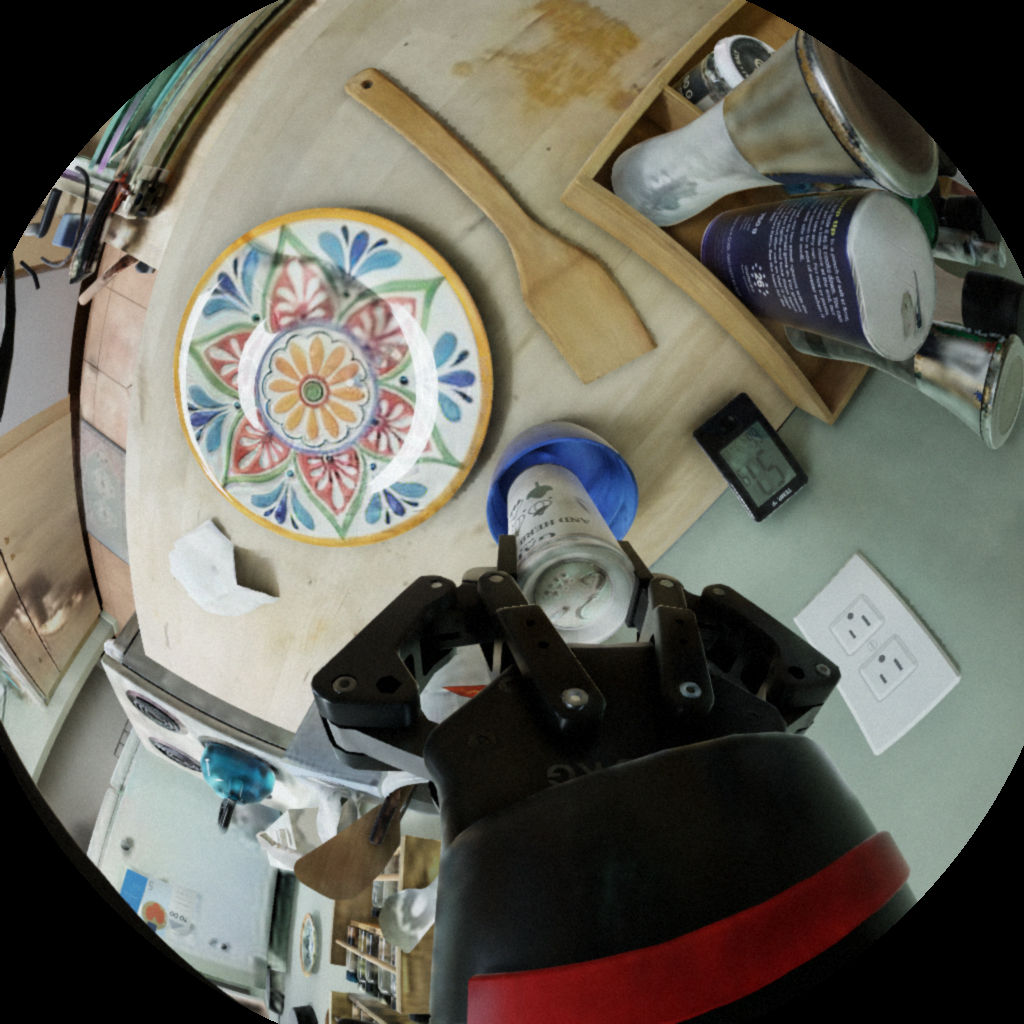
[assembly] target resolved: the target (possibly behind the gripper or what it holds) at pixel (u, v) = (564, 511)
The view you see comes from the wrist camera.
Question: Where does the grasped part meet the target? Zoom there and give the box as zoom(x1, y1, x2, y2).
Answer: zoom(360, 370, 780, 790)
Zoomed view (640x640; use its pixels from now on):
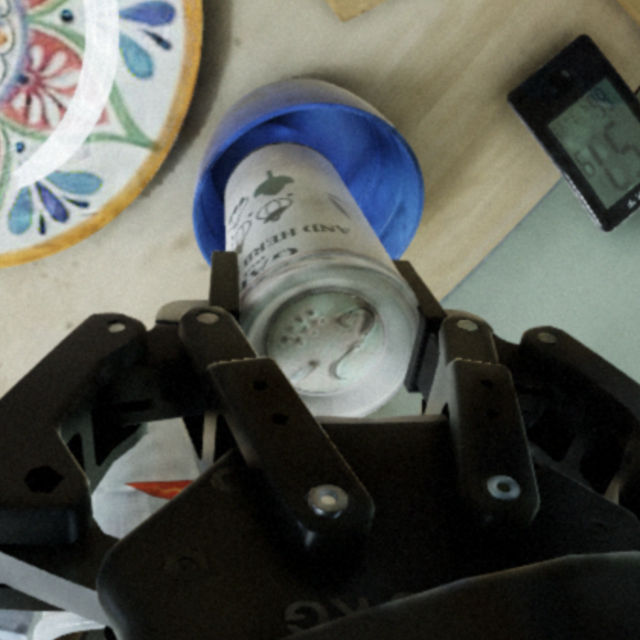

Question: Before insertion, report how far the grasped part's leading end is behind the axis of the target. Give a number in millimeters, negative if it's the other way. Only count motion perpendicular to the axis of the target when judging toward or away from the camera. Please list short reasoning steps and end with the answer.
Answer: Leading end at (284,200), target at (312,215)
Gap along the axis ≈ 15.9 mm
Pushed straight in, it lands at (279,181)
Its miss has a component of 41.8 px toward the viewer
Scale that way ≈ 1.92 px/mm
Offset = 41.8 / 1.92 = 21.8 mm
=> -21.8

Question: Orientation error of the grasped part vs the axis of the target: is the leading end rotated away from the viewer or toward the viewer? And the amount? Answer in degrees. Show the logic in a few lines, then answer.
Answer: If it were straight, the grasped part would be seen about 32° from end-on
It's seen about 21° from end-on
Its rear end leans 32 - 21 = 11° toward the viewer, so its leading end points away from the viewer
=> away, 11 degrees
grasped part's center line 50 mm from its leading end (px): (298,251)
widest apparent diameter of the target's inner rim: 226 px
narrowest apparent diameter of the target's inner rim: 189 px
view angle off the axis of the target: 34 degrees
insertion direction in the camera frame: [-0.06, -0.53, 0.84]
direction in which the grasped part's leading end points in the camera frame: [-0.01, -0.37, 0.93]
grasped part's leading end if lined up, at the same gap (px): (318,235)
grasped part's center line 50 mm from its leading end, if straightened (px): (304,275)
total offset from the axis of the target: 23.8 mm
